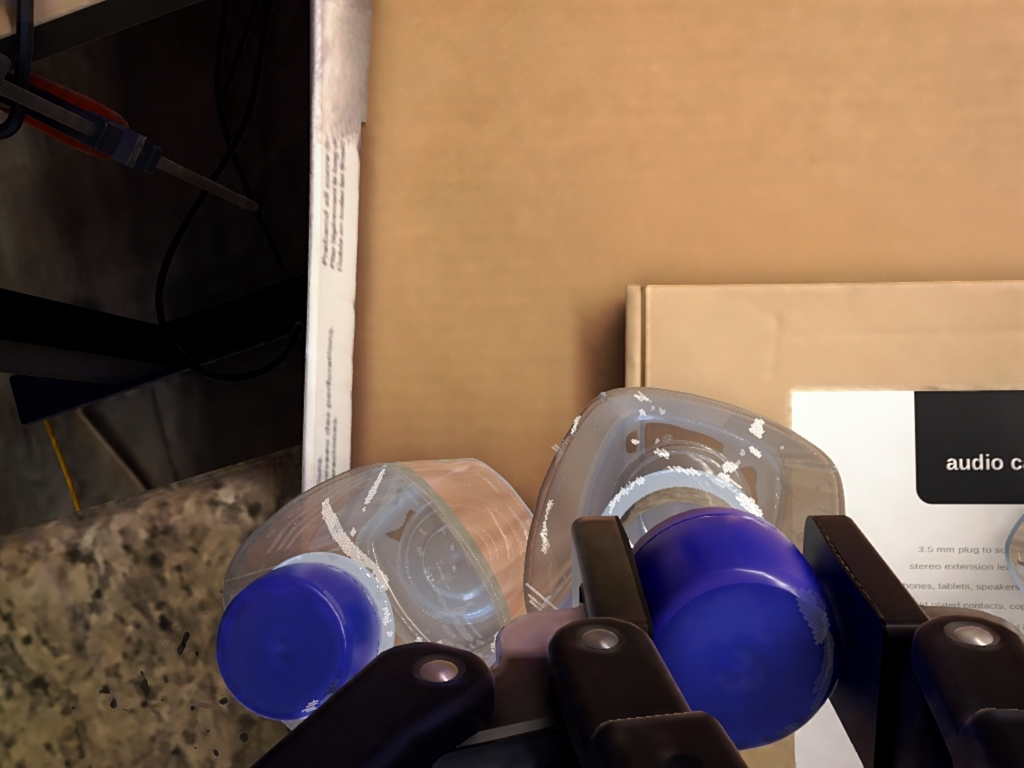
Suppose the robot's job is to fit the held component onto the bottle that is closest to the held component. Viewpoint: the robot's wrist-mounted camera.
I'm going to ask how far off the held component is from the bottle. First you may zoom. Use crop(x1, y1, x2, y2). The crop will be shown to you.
crop(510, 398, 880, 768)
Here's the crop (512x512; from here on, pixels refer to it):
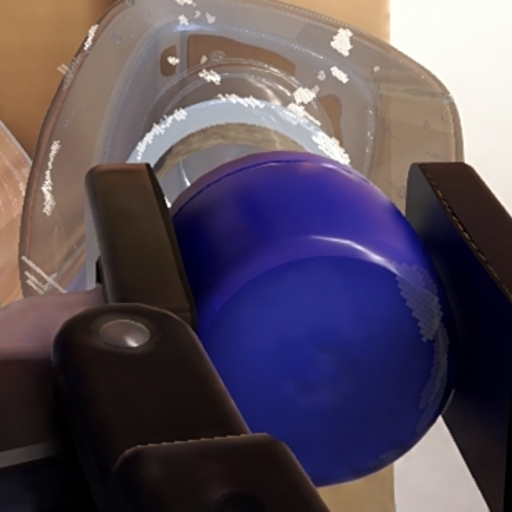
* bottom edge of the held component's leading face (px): [266, 389]
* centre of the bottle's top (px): [237, 239]
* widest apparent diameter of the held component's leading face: 266 px
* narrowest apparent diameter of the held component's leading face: 238 px

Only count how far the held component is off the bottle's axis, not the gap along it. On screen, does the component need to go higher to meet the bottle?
Yes

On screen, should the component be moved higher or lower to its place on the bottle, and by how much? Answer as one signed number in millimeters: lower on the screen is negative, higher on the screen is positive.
+2.0 mm
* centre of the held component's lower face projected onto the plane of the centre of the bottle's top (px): [271, 257]
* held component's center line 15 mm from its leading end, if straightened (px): [278, 289]

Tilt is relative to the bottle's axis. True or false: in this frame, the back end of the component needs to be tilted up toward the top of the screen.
True
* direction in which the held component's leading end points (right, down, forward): [-0.03, -0.26, 0.96]

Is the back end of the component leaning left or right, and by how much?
Right, 10°

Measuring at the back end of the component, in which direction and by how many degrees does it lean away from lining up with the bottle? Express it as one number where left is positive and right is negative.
-10°
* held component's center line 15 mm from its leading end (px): [305, 337]
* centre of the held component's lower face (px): [274, 270]
